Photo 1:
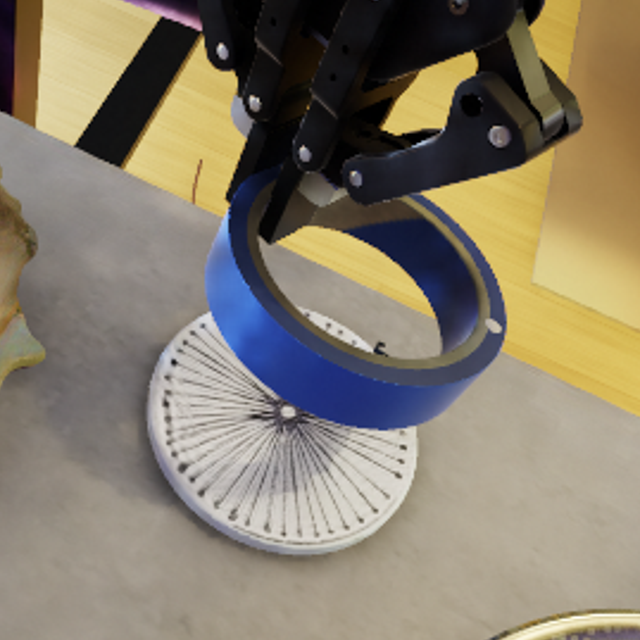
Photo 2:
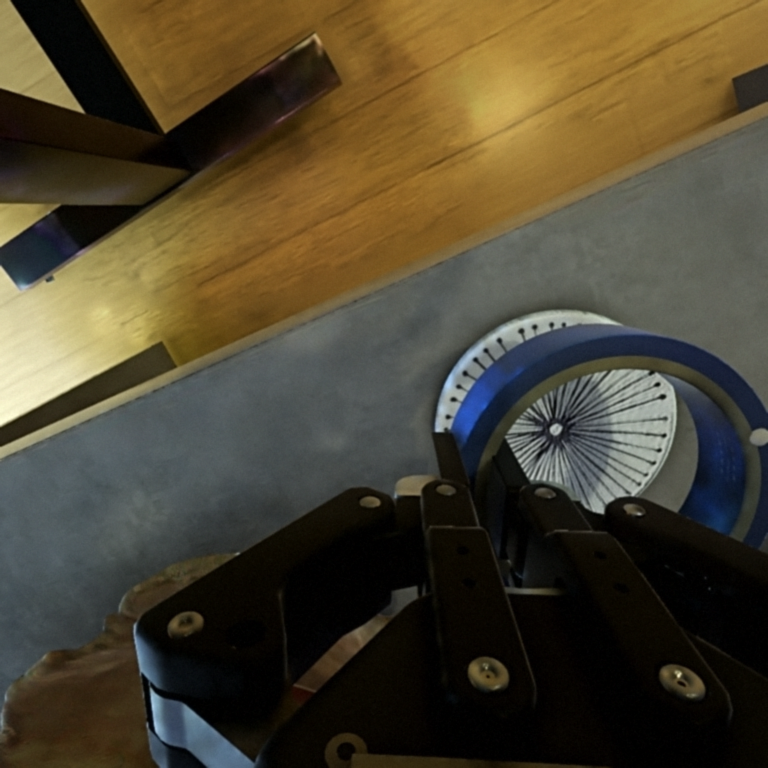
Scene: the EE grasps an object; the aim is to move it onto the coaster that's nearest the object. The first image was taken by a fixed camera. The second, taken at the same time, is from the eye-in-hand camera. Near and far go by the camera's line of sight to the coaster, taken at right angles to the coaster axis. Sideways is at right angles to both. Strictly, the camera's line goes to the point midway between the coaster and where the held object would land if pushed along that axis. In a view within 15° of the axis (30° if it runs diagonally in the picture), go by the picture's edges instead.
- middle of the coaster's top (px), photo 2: (555, 430)
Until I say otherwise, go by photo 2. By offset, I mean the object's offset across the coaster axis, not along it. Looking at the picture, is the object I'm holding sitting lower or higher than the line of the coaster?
higher
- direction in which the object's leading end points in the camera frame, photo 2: [0.01, -0.21, 0.98]
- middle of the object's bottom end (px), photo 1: (339, 308)
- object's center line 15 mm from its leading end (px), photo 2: (603, 481)
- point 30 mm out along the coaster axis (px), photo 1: (311, 369)
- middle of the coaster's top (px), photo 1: (287, 412)
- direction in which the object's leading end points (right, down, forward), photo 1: [-0.30, 0.62, 0.72]
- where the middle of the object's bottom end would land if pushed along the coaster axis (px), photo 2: (544, 409)
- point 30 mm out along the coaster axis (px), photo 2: (577, 461)
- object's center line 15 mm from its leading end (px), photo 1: (358, 279)
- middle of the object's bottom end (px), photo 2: (585, 463)
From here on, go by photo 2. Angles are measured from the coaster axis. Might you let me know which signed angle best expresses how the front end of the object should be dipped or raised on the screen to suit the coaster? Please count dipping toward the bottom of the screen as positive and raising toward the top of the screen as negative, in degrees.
-6°
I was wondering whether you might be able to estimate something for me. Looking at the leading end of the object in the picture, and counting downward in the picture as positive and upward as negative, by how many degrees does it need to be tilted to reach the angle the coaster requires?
-6°
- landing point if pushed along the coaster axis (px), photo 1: (294, 388)
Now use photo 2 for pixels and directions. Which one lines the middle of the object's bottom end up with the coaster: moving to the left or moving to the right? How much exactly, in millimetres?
5.8 mm right
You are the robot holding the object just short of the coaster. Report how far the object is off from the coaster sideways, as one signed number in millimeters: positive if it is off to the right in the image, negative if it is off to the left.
-5.8 mm
